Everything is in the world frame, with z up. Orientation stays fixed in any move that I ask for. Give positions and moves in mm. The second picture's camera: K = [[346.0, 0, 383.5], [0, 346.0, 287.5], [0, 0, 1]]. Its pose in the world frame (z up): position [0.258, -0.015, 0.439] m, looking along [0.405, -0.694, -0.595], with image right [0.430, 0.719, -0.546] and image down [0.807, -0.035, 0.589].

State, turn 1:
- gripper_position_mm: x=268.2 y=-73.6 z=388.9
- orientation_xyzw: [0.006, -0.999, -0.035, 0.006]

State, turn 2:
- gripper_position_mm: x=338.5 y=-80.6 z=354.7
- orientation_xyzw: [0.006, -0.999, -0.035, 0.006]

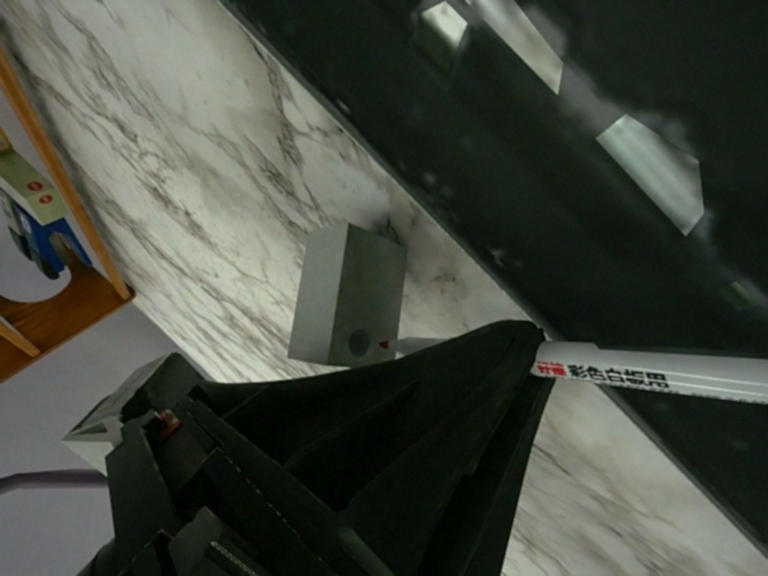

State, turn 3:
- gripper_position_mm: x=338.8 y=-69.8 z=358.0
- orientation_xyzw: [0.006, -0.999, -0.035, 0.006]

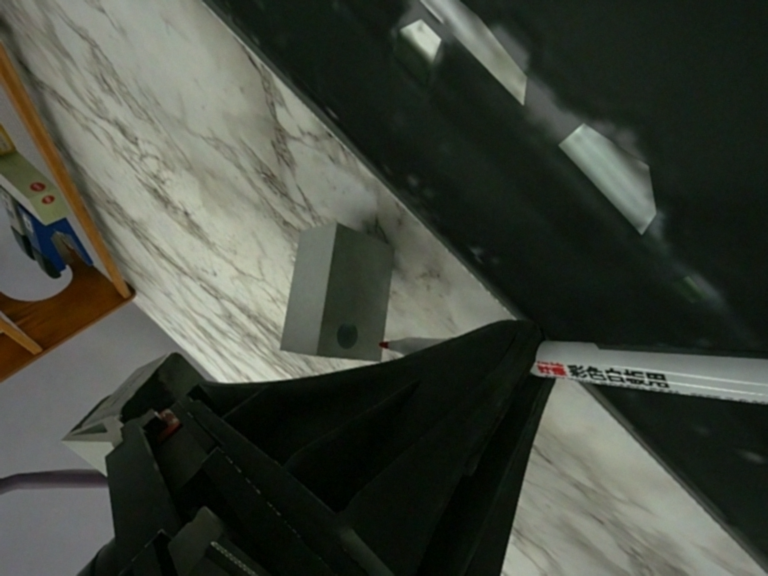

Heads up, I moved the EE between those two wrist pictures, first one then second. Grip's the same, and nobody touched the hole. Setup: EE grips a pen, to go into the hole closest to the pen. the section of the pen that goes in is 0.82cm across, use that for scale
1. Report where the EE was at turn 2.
x=338.5 y=-80.6 z=354.7
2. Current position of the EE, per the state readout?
x=338.8 y=-69.8 z=358.0
